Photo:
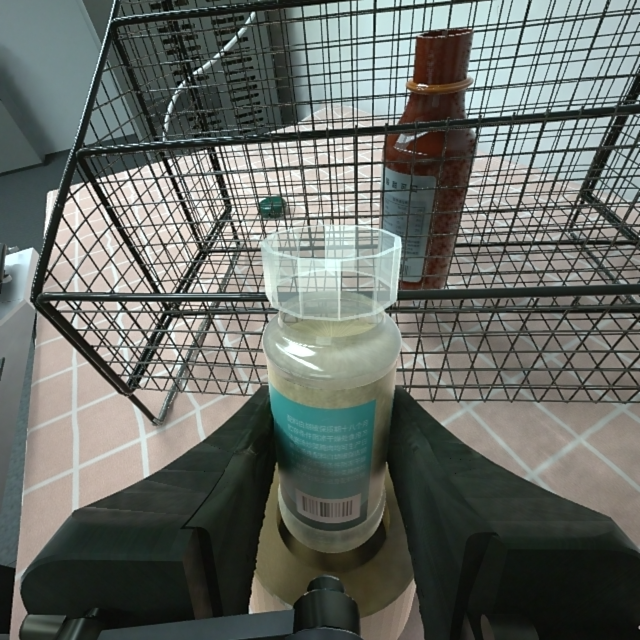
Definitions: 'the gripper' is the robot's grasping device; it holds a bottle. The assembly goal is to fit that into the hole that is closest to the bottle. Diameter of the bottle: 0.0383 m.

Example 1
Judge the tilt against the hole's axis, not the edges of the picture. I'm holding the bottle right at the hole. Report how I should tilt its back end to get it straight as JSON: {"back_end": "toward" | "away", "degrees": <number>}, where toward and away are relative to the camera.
{"back_end": "away", "degrees": 3}
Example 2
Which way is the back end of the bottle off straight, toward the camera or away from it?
Toward the camera, by 3°.
